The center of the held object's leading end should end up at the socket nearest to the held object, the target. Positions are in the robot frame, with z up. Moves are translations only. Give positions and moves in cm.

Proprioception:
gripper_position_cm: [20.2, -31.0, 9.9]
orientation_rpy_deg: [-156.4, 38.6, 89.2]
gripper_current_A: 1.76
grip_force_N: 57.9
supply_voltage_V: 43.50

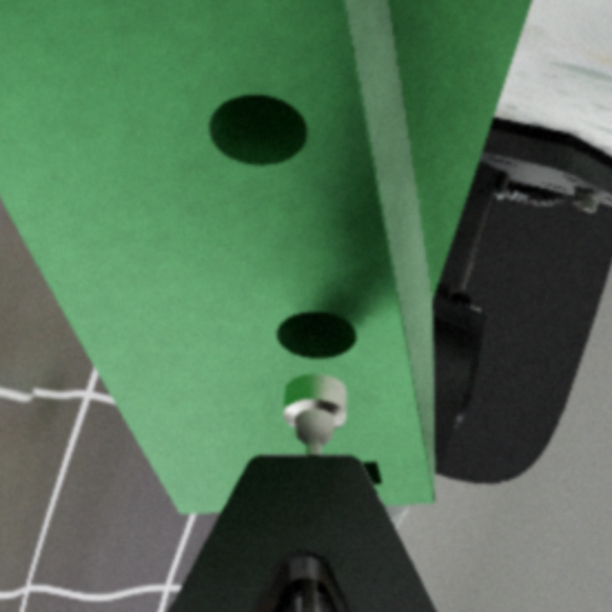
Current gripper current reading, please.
1.76 A
